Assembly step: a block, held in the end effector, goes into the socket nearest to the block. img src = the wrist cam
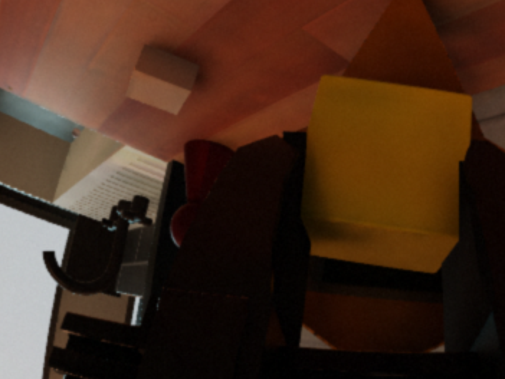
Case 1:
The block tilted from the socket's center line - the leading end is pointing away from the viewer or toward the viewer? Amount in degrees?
0°

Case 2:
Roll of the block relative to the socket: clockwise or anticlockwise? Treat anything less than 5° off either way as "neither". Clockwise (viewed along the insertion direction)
neither

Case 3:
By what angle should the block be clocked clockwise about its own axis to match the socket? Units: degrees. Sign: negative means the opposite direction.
-3

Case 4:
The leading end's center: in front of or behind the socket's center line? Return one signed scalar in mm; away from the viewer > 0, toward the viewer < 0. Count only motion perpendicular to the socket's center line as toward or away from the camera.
2

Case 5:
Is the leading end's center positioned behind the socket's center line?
Yes

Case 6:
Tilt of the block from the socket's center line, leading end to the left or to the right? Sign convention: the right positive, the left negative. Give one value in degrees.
-4

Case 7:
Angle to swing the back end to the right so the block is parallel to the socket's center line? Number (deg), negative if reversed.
-4

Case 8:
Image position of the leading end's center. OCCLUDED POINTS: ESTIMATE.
[380, 205]

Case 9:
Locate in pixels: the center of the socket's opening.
[388, 218]

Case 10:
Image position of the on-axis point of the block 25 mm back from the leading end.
[386, 159]

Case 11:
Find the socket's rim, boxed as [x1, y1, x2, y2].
[308, 150, 461, 293]

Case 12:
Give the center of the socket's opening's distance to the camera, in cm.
10.7 cm

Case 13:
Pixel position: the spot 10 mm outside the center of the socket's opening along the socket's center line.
[387, 204]

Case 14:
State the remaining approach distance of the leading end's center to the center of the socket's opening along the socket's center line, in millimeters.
4 mm

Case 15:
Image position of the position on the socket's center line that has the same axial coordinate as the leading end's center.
[388, 213]
